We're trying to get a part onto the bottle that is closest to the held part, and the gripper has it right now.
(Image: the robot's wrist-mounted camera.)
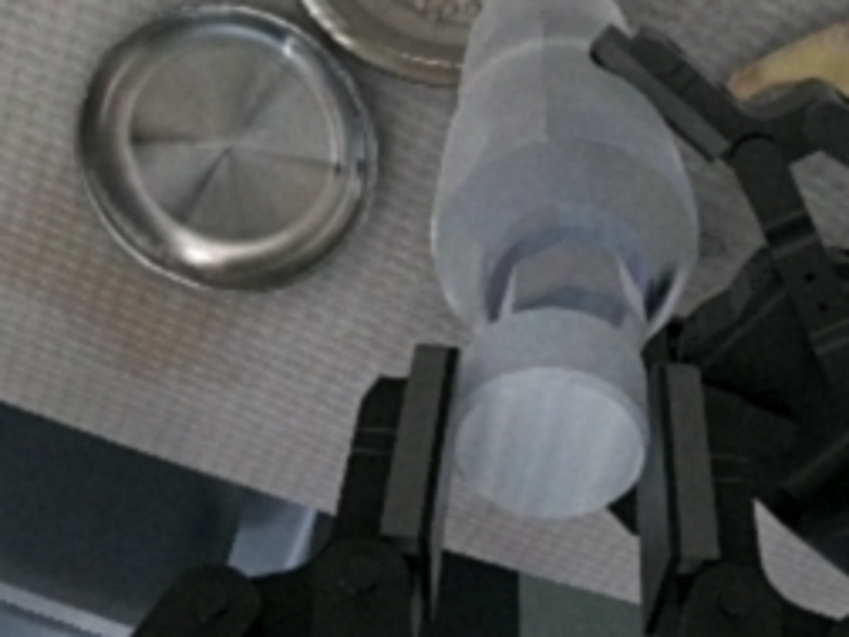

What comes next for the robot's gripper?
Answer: Swing the part's tail end 4 degrees to the right and 2 degrees toward the viewer, pivoting on its leading end. Move the part 0.004 m to the right and 0.002 m toward the viewer. Then guide it straight on.
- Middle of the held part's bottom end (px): (552, 385)
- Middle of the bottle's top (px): (574, 342)
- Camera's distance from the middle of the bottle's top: 16.8 cm
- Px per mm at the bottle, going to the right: 5.8
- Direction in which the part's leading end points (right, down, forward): [0.03, -0.63, 0.77]
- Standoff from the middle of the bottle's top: 0.010 m
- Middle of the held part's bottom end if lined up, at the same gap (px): (577, 374)
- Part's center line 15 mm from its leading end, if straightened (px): (555, 443)
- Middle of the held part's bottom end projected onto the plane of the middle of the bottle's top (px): (550, 352)
